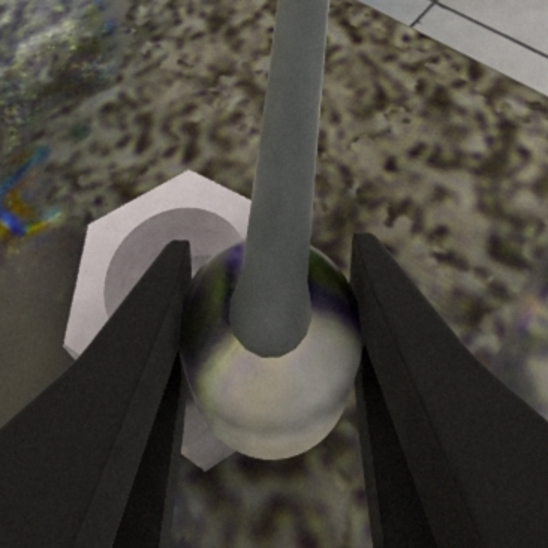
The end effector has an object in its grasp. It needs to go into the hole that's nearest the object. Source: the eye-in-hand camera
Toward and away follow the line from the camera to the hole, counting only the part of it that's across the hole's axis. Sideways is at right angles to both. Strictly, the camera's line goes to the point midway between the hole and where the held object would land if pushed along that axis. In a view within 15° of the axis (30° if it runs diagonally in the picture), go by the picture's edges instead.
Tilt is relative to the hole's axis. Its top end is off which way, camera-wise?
Toward the camera.

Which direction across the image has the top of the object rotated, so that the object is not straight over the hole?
Right

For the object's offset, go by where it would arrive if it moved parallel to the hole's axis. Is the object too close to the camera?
Yes.

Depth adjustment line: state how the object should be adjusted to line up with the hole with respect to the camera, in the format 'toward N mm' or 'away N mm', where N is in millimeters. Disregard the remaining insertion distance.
away 22 mm

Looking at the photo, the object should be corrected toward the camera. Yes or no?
No

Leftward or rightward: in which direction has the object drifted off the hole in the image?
Rightward

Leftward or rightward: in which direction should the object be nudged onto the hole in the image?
Leftward
